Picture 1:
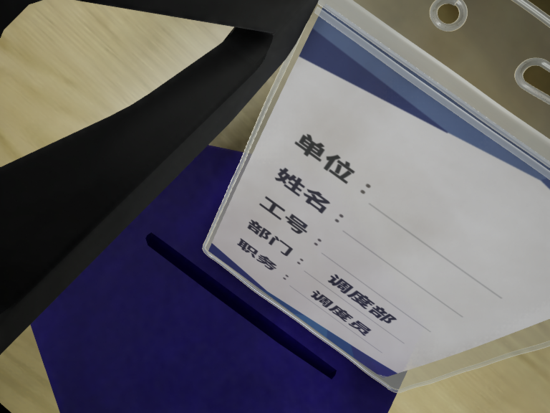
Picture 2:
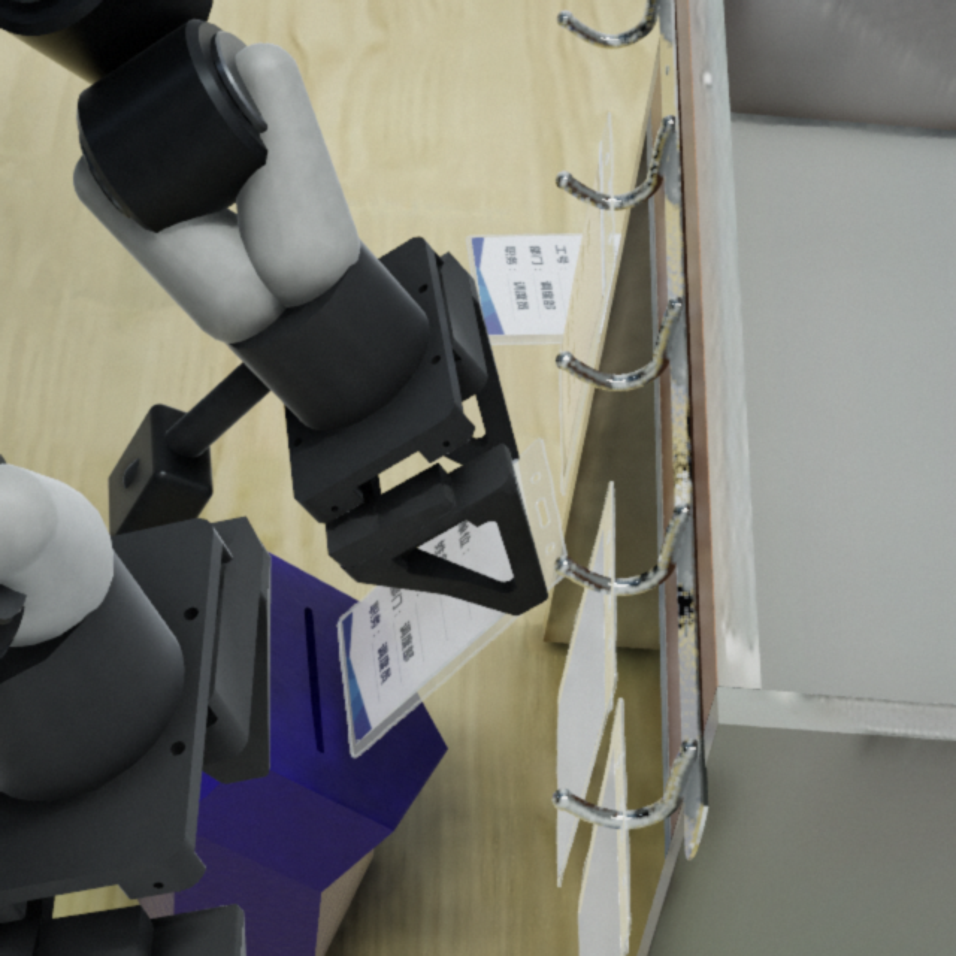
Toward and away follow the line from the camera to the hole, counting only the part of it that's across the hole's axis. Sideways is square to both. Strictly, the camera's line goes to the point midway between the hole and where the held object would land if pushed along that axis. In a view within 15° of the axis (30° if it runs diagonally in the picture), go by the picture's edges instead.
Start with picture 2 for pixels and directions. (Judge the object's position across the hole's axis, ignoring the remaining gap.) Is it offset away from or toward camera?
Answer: Toward
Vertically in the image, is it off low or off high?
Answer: Low
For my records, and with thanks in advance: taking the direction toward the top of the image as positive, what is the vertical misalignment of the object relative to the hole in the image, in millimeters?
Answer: -11 mm
